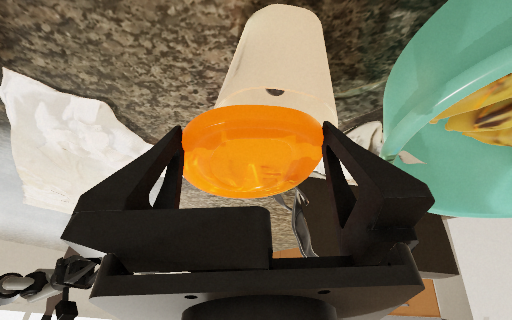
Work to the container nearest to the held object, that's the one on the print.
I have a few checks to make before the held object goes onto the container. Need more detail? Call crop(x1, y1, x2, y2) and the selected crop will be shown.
crop(50, 0, 310, 260)
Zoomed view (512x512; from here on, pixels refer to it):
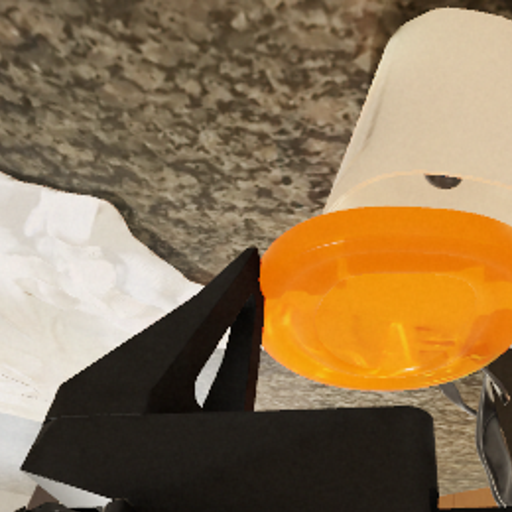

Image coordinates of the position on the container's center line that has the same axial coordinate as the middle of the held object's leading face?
[424, 310]

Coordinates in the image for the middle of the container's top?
[426, 286]

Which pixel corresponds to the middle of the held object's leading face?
[389, 312]

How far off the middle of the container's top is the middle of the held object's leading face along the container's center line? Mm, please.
10.6 mm

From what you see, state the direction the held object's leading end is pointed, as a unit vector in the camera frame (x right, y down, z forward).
[-0.03, -0.90, 0.44]

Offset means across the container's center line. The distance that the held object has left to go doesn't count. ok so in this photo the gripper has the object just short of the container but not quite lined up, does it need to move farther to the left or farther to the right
farther to the right

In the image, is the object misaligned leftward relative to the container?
Yes

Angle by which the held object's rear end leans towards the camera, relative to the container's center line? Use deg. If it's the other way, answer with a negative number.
-4

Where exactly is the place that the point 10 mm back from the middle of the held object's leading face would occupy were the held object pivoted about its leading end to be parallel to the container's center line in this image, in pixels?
[386, 335]

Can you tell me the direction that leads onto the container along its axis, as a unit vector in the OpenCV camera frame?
[0.09, -0.86, 0.51]

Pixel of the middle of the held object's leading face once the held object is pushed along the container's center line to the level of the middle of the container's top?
[392, 289]

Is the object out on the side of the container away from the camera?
Yes

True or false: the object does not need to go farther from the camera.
True

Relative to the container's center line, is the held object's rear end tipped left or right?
right

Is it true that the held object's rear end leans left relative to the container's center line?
no

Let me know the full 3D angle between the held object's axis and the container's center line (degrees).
8
